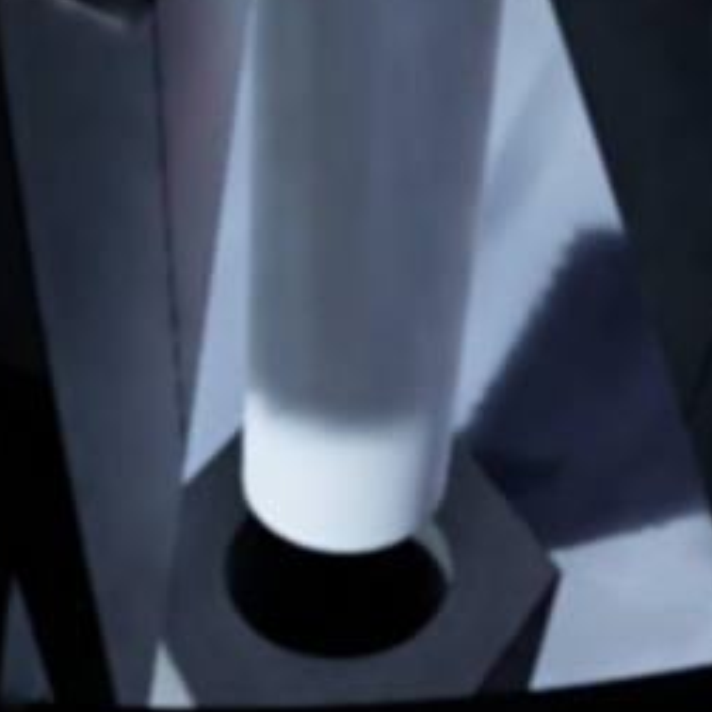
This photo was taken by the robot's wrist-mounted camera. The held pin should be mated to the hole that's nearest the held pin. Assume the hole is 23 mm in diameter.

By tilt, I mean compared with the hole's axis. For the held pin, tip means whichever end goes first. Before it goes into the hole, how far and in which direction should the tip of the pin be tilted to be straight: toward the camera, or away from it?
6° away from the camera
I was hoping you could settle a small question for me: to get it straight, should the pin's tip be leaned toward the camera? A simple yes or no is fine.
No
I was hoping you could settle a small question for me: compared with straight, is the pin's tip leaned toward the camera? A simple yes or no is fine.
Yes
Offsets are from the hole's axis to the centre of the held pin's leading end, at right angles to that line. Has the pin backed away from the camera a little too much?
Yes
